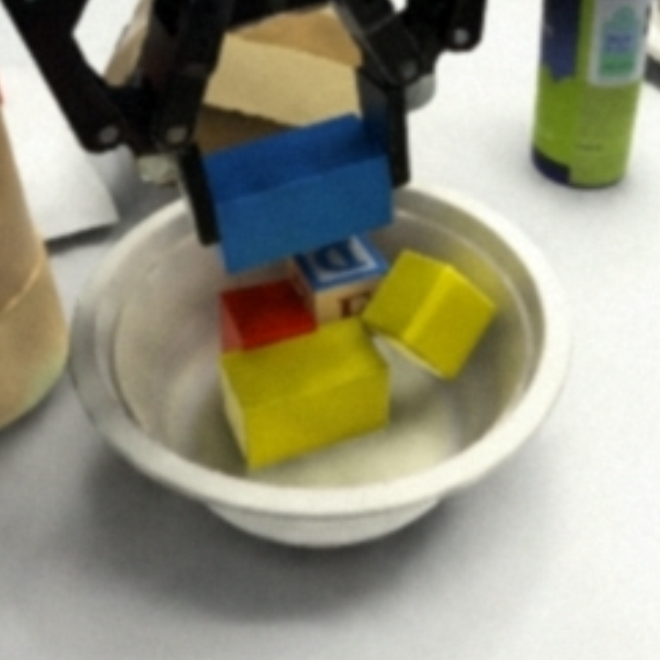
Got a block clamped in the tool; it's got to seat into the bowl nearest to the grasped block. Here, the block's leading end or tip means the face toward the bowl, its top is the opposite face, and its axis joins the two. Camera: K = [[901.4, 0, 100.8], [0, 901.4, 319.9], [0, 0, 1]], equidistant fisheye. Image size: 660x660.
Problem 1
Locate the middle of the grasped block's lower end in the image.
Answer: x=297, y=225
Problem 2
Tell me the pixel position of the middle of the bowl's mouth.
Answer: x=319, y=304
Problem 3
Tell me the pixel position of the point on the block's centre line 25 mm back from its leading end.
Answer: x=290, y=165
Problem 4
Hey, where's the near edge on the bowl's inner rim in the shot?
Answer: x=326, y=487
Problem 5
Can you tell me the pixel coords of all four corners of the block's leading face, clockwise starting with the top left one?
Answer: x=203, y=227, x=359, y=179, x=394, y=224, x=227, y=277
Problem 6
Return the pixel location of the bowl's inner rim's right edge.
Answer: x=539, y=294
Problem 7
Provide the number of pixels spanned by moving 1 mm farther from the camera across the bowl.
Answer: 2.2
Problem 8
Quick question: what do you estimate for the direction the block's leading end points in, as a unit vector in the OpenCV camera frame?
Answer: [0.23, 0.70, 0.68]
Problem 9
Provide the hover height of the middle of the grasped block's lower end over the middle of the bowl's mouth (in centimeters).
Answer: 0.31 cm
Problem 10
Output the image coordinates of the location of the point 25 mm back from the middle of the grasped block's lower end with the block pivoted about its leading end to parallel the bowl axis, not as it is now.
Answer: x=293, y=162
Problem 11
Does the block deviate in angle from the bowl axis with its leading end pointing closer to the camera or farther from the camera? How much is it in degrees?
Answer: farther, 3 deg
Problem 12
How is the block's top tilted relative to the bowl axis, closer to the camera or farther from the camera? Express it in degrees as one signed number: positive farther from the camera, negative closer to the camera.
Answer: -3
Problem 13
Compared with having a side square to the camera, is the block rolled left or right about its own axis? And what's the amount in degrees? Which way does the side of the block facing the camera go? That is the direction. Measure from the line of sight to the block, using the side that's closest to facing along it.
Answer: right, 17 deg
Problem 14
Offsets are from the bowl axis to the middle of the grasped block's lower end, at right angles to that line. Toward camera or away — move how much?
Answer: 36.6 mm toward the camera.
